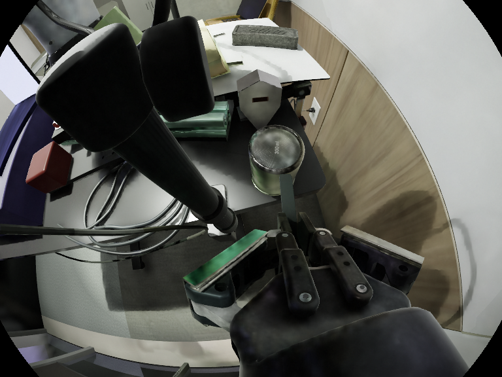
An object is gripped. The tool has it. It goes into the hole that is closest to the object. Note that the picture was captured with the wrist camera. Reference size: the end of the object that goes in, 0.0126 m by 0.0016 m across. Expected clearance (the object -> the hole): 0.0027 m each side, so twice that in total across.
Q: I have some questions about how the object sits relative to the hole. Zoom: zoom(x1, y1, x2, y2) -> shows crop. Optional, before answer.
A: zoom(230, 70, 420, 260)
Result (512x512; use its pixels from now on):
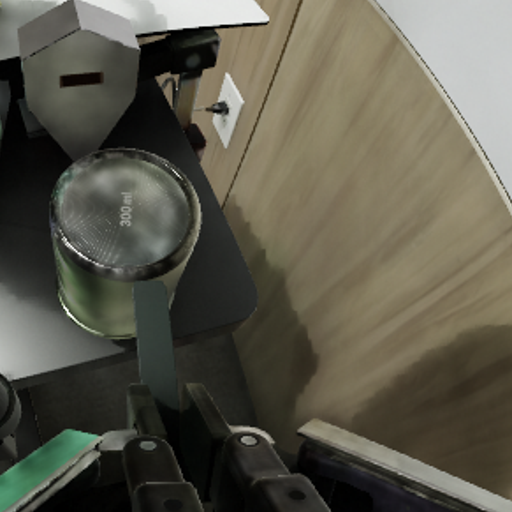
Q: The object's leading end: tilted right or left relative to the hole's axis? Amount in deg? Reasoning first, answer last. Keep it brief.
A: Leading end at (148, 281)
30 mm back along its center line: (156, 362)
If it were straight, that would be at (163, 360)
The difference has a component of 7.9 px left
At about 2.91 px/mm, that's 7.9 / 2.91 = 2.7 mm
Its rear end leans asin(2.7 / 30) = 5° that way, so its leading end points right
Answer: right, 5 degrees
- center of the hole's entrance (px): (81, 79)
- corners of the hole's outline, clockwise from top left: (61, 76), (100, 72), (100, 83), (62, 86)
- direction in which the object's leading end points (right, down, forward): [-0.03, -0.95, 0.31]
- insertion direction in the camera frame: [-0.11, -0.92, 0.37]
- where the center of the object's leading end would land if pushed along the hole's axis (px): (101, 76)
